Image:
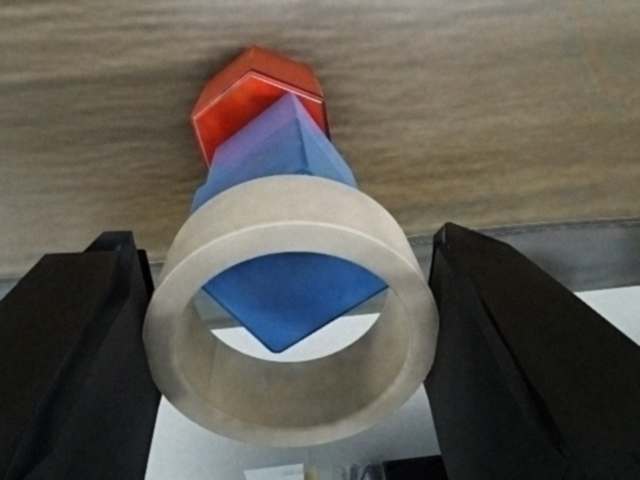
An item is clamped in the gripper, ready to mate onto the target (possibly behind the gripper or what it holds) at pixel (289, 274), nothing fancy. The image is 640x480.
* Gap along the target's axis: 7 mm
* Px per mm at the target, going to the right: 5.5
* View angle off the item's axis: 36 degrees
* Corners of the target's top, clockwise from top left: (168, 263), (306, 165), (399, 284), (275, 360)
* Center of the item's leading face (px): (292, 288)

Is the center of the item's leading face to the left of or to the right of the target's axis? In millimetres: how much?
0 mm
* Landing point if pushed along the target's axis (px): (290, 263)

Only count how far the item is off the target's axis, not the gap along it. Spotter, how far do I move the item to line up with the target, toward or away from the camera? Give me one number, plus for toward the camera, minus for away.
-2 mm

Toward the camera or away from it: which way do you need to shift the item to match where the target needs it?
Away

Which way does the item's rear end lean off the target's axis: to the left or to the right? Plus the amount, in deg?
1 degree left
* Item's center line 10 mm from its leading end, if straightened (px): (295, 327)
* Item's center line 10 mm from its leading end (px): (293, 328)
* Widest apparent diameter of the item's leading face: 248 px
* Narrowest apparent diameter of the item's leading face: 202 px
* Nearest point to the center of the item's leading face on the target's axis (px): (290, 298)
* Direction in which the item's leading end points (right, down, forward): [-0.08, -0.50, 0.86]
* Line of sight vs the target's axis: 34 degrees
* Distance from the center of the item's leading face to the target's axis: 2 mm
